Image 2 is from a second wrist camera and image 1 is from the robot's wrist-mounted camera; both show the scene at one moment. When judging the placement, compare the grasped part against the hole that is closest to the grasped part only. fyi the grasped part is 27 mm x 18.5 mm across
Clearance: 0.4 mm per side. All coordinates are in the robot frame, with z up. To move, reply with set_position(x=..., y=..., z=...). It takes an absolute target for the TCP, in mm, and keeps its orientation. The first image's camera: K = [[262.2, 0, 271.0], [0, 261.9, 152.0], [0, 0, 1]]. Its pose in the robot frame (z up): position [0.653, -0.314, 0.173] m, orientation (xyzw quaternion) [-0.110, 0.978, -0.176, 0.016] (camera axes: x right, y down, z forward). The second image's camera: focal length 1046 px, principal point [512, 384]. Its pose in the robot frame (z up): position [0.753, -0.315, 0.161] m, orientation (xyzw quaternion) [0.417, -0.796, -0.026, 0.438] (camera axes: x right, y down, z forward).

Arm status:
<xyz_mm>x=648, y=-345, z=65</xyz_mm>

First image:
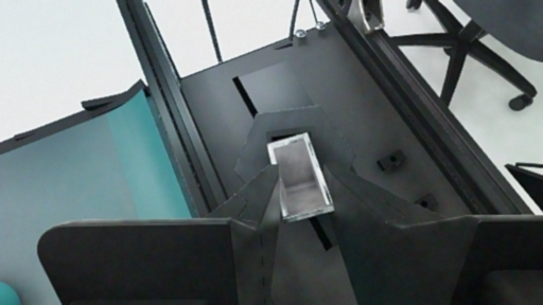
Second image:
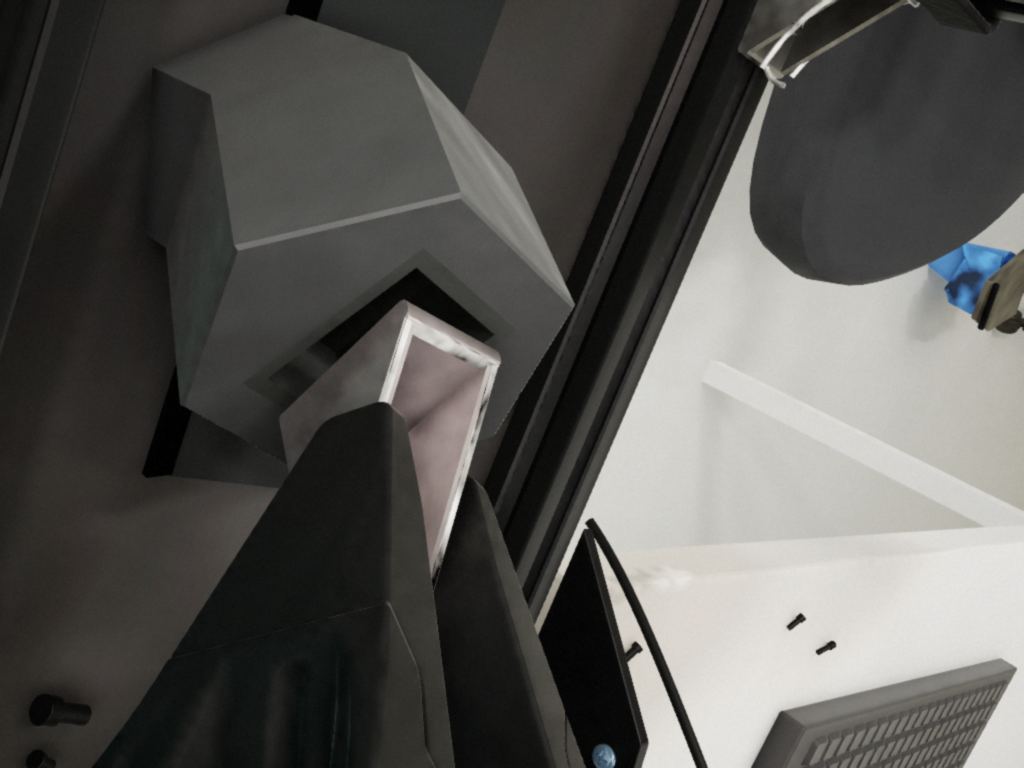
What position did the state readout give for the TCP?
x=648, y=-345, z=65
